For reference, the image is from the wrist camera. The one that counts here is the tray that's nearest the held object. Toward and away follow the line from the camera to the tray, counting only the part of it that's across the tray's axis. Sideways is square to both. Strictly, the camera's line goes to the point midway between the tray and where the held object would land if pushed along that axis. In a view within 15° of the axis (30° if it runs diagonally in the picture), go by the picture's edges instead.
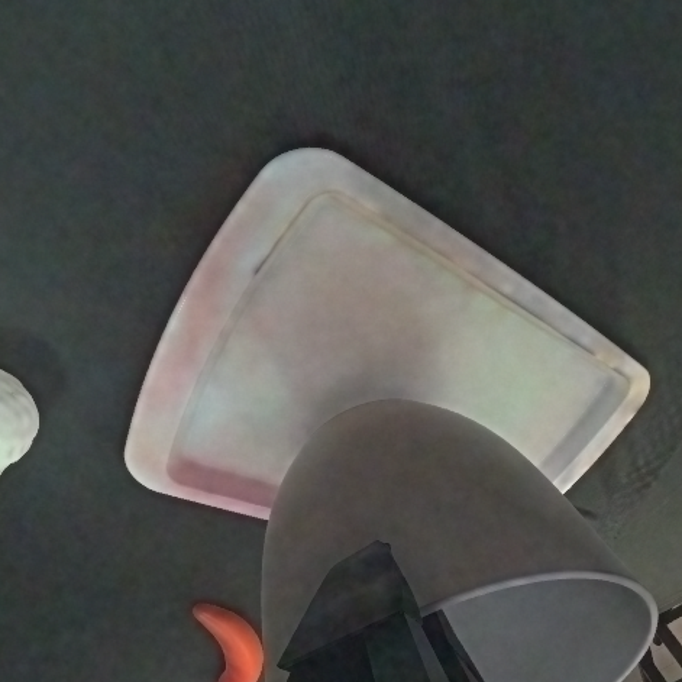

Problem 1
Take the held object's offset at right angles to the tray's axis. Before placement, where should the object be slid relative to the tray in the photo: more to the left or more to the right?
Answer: It should be slid more to the right.
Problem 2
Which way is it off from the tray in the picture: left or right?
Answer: Left
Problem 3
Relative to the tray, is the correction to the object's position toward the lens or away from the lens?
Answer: Toward the lens
